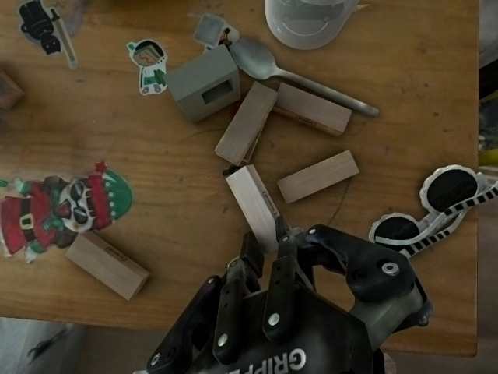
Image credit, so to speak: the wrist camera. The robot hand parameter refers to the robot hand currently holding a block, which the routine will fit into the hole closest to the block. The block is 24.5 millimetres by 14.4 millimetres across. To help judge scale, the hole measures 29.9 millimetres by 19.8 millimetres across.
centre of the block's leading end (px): (239, 171)
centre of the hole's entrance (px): (218, 91)
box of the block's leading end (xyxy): [225, 164, 253, 178]
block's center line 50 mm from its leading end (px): (265, 220)
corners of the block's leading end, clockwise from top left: (225, 178), (245, 165), (253, 164), (233, 176)
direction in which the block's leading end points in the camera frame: [-0.47, -0.88, 0.08]
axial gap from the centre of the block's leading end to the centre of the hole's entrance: 71.5 mm
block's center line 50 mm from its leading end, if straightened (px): (266, 220)
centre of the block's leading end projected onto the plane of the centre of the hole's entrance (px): (202, 103)
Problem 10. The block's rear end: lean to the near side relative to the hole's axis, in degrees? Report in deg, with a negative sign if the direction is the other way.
+0.9
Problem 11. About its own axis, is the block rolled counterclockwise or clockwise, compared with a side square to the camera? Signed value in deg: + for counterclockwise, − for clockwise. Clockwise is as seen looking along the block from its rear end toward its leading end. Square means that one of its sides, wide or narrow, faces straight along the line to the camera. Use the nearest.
+29.6
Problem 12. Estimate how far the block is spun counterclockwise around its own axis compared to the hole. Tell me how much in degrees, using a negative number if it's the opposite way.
+30.8
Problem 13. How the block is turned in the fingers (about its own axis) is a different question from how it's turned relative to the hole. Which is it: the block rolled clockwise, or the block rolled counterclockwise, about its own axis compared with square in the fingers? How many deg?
counterclockwise, 15.3°
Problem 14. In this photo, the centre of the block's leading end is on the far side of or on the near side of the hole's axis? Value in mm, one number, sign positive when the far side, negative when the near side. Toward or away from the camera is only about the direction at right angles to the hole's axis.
+4.2
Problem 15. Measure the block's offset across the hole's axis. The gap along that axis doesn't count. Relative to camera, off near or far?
Far
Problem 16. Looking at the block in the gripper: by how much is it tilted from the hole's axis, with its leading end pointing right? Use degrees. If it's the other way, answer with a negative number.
+0.9
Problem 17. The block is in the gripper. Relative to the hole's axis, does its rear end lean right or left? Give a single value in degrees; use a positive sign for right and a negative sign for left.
-0.9
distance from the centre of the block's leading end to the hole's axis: 18.5 mm
